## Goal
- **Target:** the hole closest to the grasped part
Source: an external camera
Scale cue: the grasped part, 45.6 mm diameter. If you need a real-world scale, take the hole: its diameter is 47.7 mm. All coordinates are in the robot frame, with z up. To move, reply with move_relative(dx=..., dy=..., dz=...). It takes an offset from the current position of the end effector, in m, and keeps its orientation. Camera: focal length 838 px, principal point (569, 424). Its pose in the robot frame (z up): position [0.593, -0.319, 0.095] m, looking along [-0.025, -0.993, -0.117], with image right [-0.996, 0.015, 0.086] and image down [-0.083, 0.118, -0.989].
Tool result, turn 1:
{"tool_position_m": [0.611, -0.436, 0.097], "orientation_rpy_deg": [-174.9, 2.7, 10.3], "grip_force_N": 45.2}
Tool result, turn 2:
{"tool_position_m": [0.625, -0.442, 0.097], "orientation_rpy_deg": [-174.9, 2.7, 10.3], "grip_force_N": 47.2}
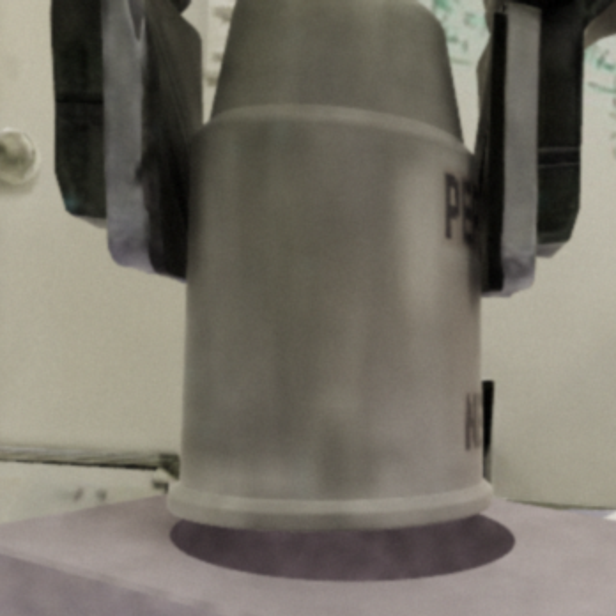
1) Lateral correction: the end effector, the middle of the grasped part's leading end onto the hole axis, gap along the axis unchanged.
move_relative(dx=-0.003, dy=0.003, dz=0.000)

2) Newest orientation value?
[-174.9, 2.7, 10.3]
